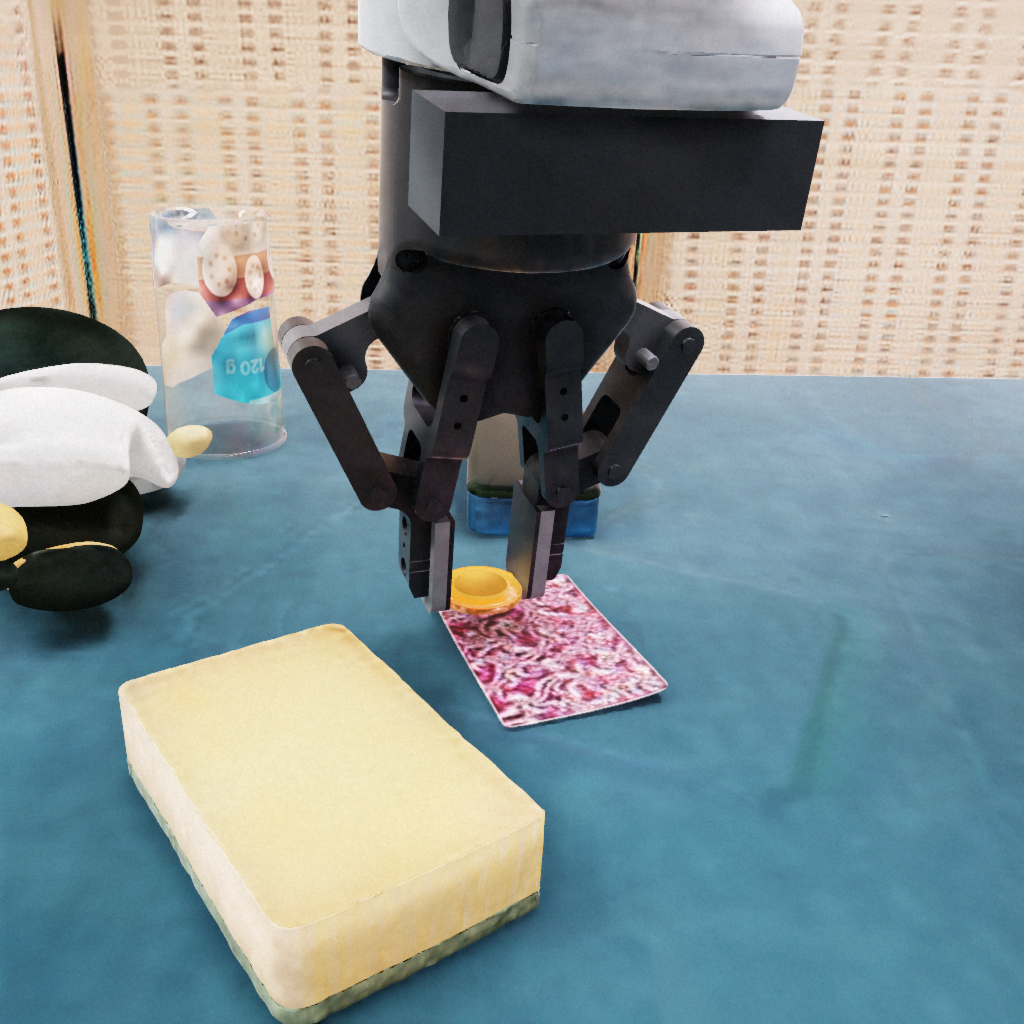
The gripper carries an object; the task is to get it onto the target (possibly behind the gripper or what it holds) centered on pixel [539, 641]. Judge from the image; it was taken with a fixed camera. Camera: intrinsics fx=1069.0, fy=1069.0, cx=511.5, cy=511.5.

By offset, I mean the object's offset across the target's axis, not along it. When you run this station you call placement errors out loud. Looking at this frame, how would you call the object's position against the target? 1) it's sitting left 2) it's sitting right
1
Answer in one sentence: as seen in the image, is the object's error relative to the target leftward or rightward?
Its error is leftward.
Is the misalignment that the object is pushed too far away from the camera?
Yes
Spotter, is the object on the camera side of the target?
No
